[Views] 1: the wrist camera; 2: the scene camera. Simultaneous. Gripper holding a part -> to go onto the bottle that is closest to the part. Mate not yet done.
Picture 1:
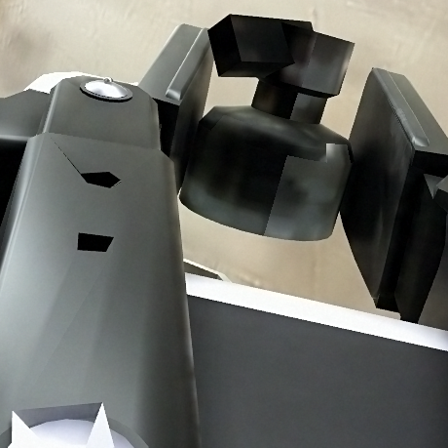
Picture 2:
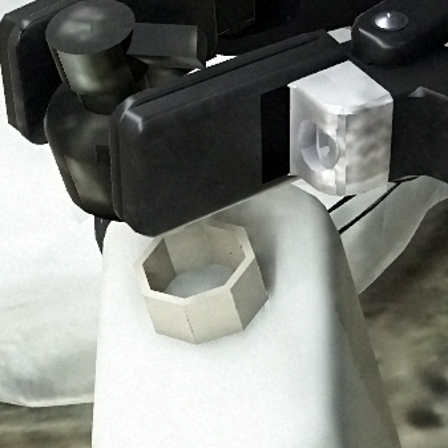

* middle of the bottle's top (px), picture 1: (181, 277)
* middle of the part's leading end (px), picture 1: (255, 216)
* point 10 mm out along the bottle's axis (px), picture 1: (197, 219)
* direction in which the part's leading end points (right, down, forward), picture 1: [-0.28, 0.94, 0.18]
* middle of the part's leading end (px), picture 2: (144, 174)
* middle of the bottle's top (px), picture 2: (193, 261)
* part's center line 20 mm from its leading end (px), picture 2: (108, 78)
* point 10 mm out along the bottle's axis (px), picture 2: (177, 214)
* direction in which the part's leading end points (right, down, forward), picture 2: [0.31, 0.73, 0.61]
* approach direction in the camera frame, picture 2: [0.29, 0.73, 0.61]
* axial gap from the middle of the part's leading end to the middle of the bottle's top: 13.0 mm
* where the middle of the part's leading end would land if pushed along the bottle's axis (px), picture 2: (164, 234)
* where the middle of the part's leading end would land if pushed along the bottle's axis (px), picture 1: (234, 291)
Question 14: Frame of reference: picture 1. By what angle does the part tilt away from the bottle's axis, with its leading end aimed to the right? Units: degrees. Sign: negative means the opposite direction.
0
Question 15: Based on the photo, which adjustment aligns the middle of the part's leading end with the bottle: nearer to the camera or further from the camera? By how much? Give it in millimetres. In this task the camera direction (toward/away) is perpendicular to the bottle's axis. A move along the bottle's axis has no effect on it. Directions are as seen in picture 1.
0.0 mm
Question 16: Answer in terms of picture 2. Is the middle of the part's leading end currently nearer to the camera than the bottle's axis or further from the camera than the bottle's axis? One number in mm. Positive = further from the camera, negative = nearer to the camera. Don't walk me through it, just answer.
8.3
